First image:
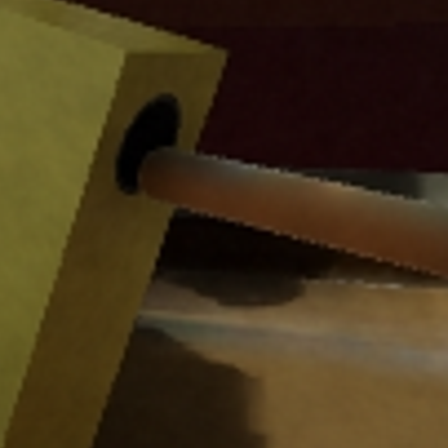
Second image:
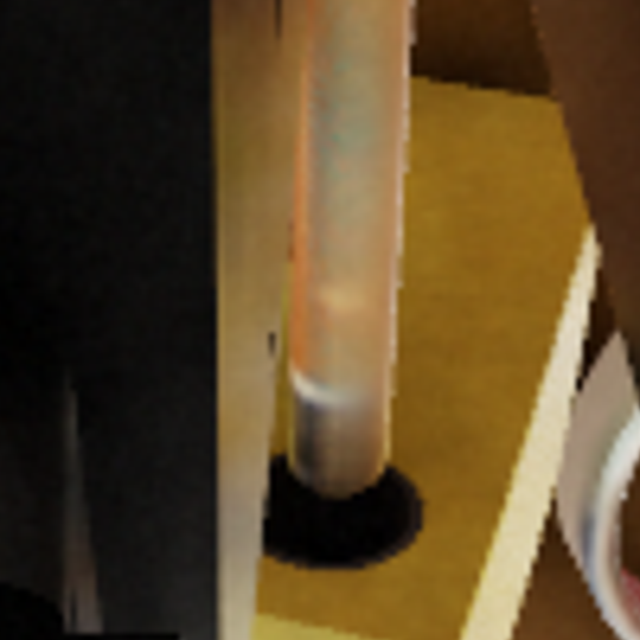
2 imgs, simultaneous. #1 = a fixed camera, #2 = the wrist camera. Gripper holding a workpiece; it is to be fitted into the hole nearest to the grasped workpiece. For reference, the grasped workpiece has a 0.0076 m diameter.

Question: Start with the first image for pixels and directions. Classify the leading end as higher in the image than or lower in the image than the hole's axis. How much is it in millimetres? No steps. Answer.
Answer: 3 mm lower
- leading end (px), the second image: (337, 471)
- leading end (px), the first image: (148, 170)
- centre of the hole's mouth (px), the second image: (327, 507)
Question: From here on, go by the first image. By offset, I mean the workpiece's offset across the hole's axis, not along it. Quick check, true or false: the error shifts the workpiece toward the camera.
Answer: False
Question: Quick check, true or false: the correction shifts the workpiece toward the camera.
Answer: True
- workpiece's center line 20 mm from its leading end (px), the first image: (301, 207)
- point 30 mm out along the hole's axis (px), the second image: (362, 203)
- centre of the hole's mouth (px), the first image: (148, 144)
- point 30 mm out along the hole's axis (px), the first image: (381, 238)
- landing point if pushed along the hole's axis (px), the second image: (336, 479)
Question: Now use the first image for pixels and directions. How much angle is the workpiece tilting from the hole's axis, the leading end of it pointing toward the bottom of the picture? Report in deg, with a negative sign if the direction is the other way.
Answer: 9
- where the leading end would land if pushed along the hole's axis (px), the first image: (141, 168)
